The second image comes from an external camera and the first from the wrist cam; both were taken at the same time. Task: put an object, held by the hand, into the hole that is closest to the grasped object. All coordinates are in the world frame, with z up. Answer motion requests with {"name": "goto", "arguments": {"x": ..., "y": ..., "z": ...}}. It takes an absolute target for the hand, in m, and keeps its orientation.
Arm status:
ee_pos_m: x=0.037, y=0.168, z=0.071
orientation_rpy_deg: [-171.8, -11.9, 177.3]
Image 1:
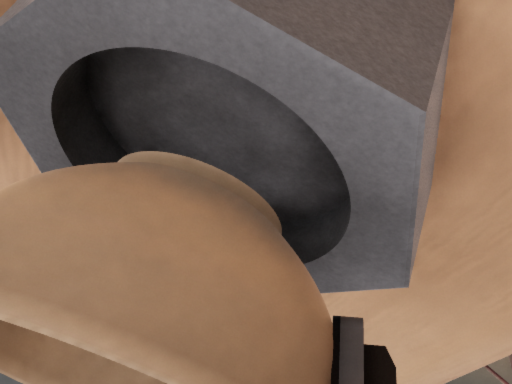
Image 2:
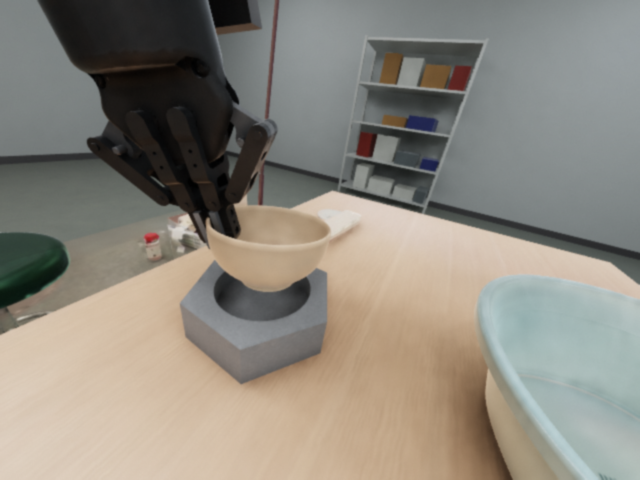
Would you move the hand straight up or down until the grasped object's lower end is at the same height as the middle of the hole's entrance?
{"name": "goto", "arguments": {"x": 0.037, "y": 0.168, "z": 0.068}}
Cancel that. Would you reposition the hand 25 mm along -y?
{"name": "goto", "arguments": {"x": 0.037, "y": 0.143, "z": 0.071}}
